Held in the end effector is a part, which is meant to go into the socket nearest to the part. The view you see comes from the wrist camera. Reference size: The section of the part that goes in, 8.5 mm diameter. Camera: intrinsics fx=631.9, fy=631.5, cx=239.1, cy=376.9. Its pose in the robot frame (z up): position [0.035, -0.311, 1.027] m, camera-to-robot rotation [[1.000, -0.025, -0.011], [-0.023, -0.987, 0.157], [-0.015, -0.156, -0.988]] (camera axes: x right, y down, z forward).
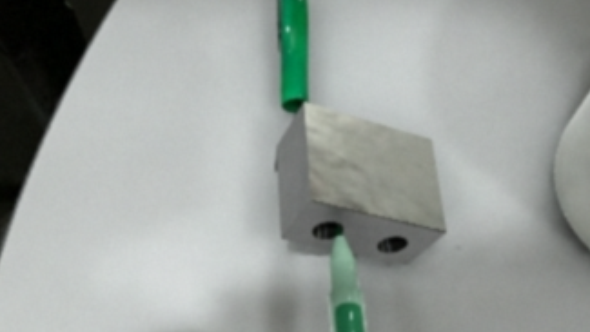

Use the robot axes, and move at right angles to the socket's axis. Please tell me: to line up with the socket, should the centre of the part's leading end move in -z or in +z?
-z
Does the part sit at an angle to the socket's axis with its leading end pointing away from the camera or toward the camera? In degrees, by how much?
0.1° away
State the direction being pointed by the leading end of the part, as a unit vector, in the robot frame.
[-0.01, 0.98, -0.21]
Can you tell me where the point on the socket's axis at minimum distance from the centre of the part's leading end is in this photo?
(327, 231)
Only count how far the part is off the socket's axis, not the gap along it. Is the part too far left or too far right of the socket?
right
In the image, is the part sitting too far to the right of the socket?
Yes
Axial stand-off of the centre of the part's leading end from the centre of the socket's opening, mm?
0 mm
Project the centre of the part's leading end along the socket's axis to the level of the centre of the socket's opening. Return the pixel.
(338, 224)
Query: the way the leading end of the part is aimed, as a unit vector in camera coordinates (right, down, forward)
[-0.03, -0.93, 0.36]
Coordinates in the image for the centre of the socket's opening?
(327, 230)
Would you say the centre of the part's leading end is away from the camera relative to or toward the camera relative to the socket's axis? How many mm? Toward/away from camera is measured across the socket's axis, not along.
3 mm toward
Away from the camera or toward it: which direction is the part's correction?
Away from the camera.
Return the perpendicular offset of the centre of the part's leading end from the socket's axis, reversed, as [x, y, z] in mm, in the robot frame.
[-2.9, -0.7, -3.4]
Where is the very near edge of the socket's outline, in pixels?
(326, 221)
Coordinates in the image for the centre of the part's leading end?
(338, 224)
